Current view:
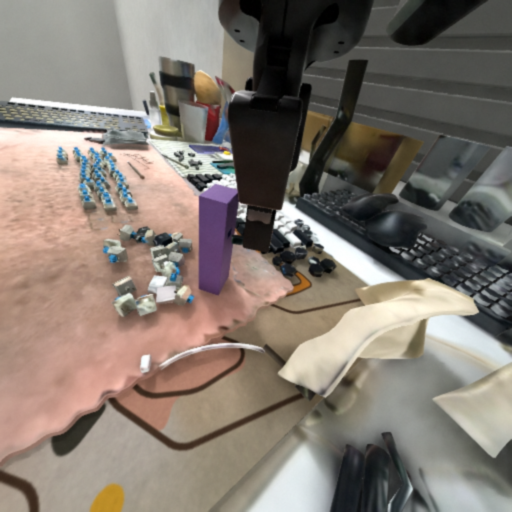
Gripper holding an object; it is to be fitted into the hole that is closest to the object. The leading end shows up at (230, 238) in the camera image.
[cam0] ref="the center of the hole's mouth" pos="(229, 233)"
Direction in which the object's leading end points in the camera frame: [-0.98, -0.17, 0.12]
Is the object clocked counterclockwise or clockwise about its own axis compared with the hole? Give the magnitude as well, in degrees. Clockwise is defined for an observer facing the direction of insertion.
Can't tell exactly from this view: somewhere between 47 degrees clockwise and 1 degree counterclockwise. I'd look again from closer, or from another side.
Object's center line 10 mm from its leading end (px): (241, 240)
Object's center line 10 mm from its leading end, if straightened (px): (241, 241)
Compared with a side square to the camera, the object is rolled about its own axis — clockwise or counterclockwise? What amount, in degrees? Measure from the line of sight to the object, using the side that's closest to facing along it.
Can't tell exactly from this view: somewhere between 9 degrees counterclockwise and 57 degrees counterclockwise. I'd look again from closer, or from another side.
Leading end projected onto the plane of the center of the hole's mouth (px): (229, 237)
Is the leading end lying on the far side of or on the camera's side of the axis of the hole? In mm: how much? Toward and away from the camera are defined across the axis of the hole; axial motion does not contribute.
Hard to tell from this view: somewhere between 0 mm and 15 mm to the far side. I'd look again from closer, or from another side.
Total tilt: 7 degrees
